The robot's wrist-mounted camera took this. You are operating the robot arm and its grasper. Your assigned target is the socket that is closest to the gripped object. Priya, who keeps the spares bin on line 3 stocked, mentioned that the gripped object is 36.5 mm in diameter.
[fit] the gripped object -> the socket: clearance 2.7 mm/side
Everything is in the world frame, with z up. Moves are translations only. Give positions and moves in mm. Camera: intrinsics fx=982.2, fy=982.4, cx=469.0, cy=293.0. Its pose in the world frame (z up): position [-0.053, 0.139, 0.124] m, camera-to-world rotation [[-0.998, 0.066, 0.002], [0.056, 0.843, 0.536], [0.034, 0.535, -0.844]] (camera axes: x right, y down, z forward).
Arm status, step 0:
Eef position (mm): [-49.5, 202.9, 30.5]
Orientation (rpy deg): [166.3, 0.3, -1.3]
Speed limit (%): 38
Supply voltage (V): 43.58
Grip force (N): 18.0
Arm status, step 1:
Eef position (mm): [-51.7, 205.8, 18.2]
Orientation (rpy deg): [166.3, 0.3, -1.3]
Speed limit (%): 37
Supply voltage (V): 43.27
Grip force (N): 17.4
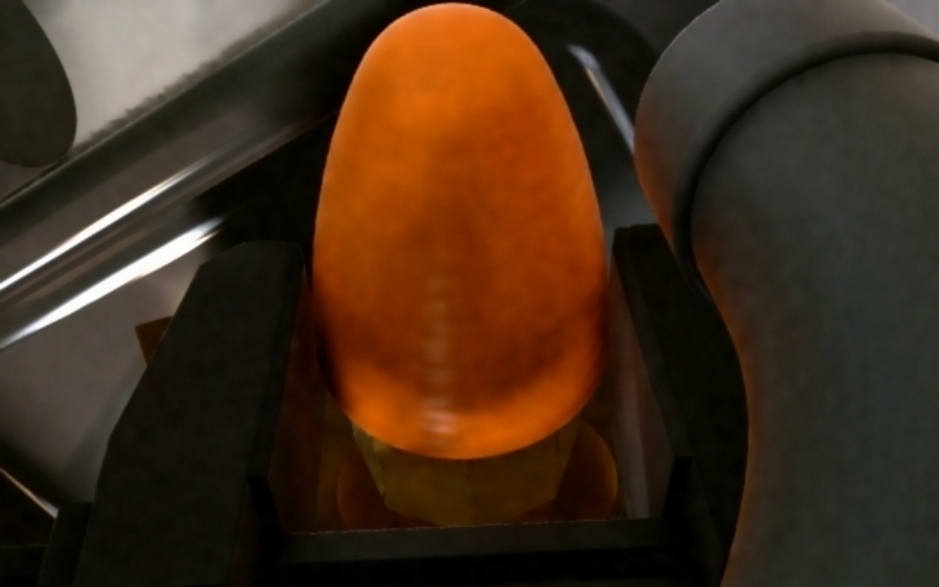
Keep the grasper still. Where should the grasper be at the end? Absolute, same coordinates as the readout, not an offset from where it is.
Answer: [-51.7, 205.8, 18.2]
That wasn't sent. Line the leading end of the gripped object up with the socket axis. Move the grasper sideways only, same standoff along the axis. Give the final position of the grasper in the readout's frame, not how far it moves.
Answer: [-52.6, 205.8, 15.2]
